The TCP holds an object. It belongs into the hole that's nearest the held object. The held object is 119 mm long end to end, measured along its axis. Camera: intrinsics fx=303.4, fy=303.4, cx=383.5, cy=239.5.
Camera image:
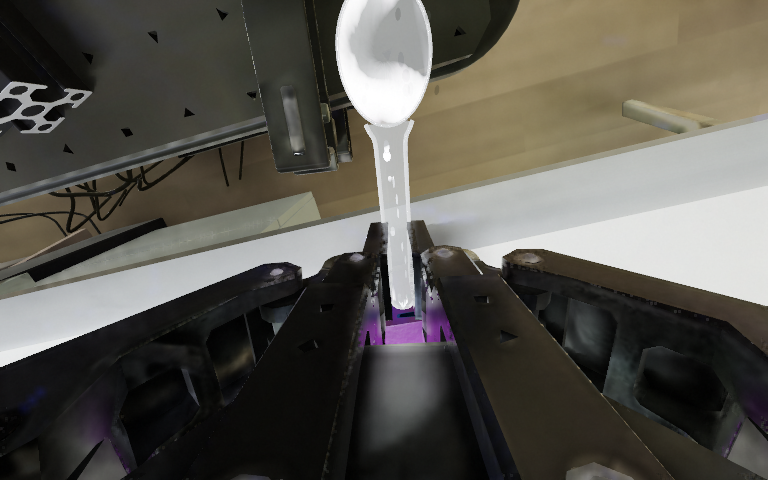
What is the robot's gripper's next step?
Tilt the object's back end 5.0° left and 14.5° away from the camera, pivoting on its leading end. Move the object 3 mm right and 2 mm away from the camera. Then push it straight in.
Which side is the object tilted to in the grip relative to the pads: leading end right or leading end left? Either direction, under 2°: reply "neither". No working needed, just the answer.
neither
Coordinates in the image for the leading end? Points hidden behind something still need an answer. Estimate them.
(403, 308)
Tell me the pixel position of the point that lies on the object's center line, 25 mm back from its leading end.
(400, 266)
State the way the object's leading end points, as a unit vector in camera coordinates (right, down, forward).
[0.09, 0.82, 0.56]
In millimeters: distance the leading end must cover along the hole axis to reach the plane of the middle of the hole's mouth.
5 mm
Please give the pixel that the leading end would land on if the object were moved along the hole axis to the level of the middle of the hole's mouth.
(405, 317)
